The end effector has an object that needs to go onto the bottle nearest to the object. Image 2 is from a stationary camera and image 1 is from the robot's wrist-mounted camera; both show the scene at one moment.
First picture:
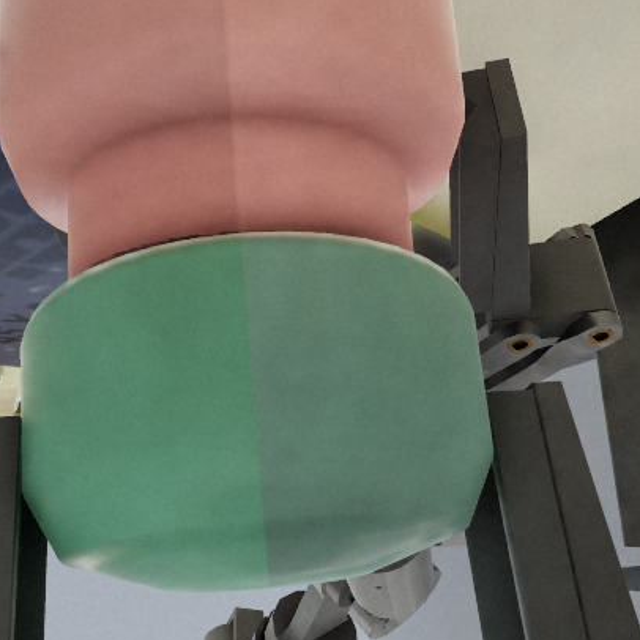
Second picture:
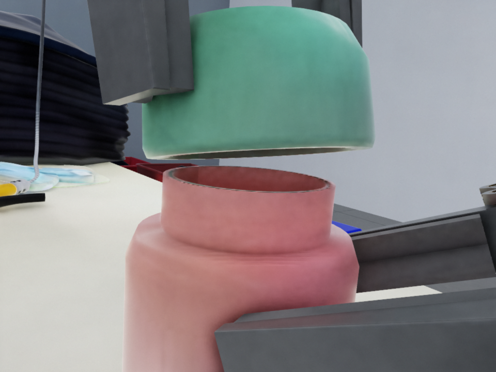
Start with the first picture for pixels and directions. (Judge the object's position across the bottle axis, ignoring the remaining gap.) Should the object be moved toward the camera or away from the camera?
toward the camera

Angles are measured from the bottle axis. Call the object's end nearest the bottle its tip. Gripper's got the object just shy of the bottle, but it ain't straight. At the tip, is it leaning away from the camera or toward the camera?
Away

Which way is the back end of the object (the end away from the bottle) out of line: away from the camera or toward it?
Toward it
